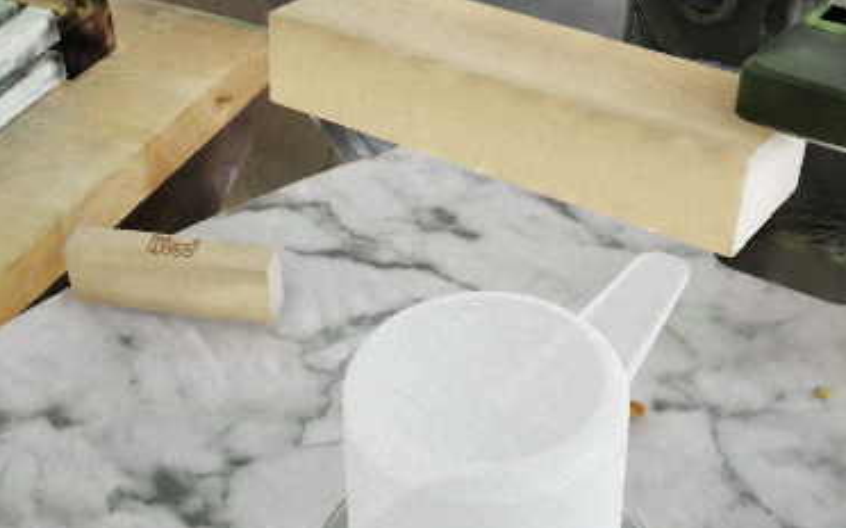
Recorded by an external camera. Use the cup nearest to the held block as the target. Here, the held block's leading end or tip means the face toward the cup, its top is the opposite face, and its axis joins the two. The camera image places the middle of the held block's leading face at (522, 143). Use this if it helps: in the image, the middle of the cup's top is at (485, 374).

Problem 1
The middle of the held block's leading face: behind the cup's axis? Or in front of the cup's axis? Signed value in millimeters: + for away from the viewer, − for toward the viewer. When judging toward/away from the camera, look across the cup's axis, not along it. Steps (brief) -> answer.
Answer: Leading end at (522, 143), cup at (485, 374)
Gap along the axis ≈ 34.4 mm
Pushed straight on, it lands at (517, 320)
Its miss has a component of 54.5 px away from the viewer
Scale that way ≈ 4.35 px/mm
Offset = 54.5 / 4.35 = 12.5 mm
Answer: 12.5
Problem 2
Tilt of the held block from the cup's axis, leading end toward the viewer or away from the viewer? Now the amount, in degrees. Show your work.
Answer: If it were straight, the held block would be seen about 56° from end-on
It's seen about 64° from end-on
Its top leans 64 - 56 = 8° away from the viewer, so its leading end points toward the viewer
Answer: Toward, 8°
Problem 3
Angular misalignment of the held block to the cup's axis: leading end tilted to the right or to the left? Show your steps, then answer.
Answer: Leading end at (522, 143)
10 mm back along its center line: (529, 80)
If it were straight, that would be at (524, 84)
The difference has a component of 4.8 px to the right
At about 7.11 px/mm, that's 4.8 / 7.11 = 0.7 mm
Its top leans asin(0.7 / 10) = 4° that way, so its leading end points to the left
Answer: Left
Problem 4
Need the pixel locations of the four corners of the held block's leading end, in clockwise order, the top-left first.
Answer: (268, 101), (362, 54), (797, 189), (731, 260)
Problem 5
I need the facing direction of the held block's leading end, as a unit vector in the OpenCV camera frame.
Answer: [-0.06, 0.86, 0.50]
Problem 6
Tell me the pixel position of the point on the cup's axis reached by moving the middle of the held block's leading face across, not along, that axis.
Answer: (487, 194)
